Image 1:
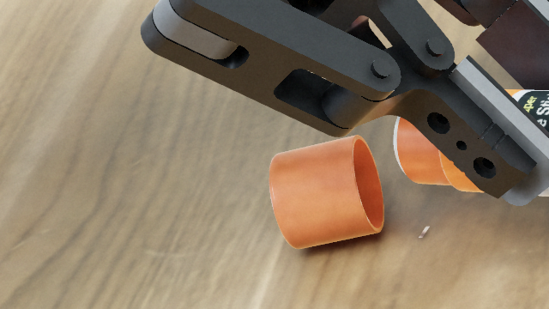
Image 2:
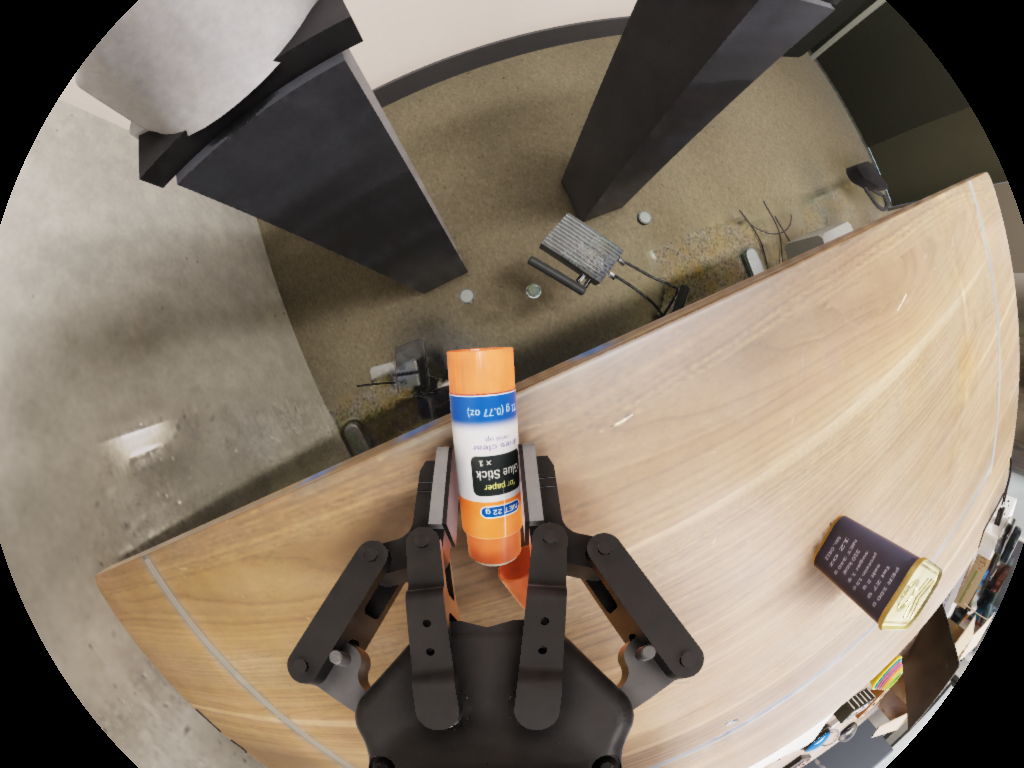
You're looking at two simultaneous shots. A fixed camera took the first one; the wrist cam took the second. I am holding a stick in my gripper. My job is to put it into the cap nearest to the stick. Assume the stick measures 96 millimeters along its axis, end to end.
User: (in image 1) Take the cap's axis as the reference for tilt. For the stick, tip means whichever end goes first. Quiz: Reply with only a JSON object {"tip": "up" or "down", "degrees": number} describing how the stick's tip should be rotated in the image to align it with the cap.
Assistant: {"tip": "down", "degrees": 13}
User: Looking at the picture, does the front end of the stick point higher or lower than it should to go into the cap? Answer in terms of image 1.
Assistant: higher
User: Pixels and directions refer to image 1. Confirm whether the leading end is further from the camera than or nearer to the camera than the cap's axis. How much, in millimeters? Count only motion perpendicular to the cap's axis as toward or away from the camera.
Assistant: further, 1.6 mm
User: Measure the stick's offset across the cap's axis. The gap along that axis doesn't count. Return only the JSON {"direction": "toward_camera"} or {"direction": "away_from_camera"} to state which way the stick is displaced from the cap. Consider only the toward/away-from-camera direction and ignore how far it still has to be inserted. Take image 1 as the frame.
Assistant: {"direction": "away_from_camera"}
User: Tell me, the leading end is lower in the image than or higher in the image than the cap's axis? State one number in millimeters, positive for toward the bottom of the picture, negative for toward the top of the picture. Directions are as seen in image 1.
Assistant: -9.4
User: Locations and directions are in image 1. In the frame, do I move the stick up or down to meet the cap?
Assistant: down
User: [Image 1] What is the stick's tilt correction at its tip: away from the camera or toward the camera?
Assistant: The tip needs 23° toward the camera.
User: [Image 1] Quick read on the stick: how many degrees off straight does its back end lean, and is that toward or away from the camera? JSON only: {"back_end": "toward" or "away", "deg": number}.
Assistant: {"back_end": "toward", "deg": 23}
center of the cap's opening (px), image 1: (368, 183)
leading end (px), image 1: (415, 137)
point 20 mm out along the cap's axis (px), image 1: (438, 168)
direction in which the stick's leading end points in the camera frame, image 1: [-0.78, -0.04, 0.62]
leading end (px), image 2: (495, 553)
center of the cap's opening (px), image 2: (521, 562)
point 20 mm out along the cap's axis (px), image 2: (501, 533)
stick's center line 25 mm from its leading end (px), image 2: (491, 508)
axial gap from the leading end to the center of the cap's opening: 15.3 mm
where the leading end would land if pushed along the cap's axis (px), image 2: (510, 575)
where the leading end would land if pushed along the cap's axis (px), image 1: (362, 149)
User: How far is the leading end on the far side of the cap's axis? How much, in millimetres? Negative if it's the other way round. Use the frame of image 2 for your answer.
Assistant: -5.2
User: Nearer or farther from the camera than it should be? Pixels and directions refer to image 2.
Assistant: nearer
